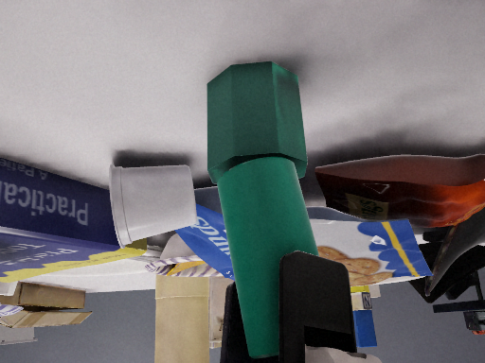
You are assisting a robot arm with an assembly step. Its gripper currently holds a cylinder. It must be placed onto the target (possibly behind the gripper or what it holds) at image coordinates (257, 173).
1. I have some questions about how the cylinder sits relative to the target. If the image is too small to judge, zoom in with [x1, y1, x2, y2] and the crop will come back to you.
[170, 70, 360, 260]
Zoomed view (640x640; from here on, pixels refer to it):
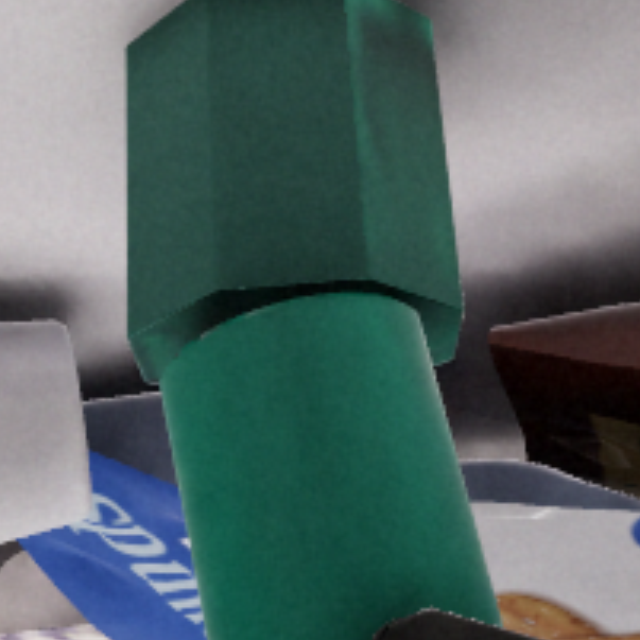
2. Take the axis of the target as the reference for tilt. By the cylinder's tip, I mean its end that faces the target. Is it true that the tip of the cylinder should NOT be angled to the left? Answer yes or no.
yes
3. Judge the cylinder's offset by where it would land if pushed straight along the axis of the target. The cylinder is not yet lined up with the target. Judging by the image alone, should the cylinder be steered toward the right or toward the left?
Toward the right
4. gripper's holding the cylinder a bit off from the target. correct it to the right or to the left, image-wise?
to the right
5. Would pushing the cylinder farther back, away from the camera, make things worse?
No
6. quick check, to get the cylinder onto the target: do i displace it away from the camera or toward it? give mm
away from the camera, 7.9 mm
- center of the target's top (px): (296, 348)
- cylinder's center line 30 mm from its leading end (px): (360, 615)
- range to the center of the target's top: 15.1 cm
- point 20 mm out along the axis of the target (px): (308, 514)
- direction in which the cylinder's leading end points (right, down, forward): [-0.23, -0.91, 0.34]
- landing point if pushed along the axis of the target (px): (286, 323)
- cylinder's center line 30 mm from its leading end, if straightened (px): (306, 624)
